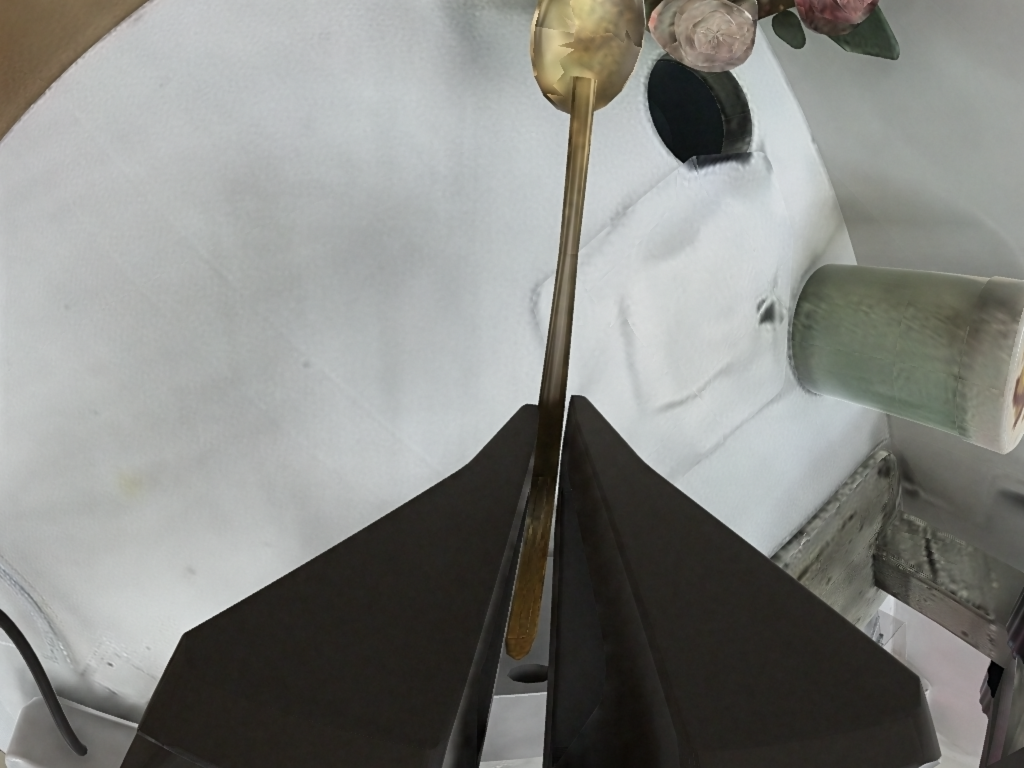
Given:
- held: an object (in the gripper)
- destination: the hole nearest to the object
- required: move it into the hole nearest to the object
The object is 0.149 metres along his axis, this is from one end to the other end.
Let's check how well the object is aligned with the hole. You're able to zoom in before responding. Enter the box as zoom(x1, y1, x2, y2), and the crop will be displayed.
zoom(430, 520, 600, 690)
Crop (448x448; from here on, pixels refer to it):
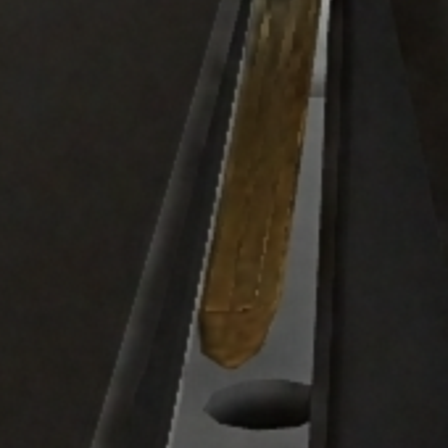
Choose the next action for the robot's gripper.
Tilt the object's rear end 8.6° away from the viewer, pivoting on its leading end. Move the object 0.0044 m to the right. Then slide it straight in.
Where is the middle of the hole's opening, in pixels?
[268, 404]
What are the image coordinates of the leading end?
[230, 363]
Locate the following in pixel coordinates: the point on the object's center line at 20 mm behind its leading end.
[250, 229]
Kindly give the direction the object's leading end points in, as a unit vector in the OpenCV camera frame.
[-0.08, 0.93, 0.35]
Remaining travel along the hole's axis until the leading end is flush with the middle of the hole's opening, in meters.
0.0052 m
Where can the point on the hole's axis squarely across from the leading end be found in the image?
[275, 368]
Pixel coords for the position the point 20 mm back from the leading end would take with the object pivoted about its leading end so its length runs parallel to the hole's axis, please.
[256, 208]
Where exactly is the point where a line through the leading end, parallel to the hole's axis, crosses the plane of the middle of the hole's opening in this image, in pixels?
[224, 398]
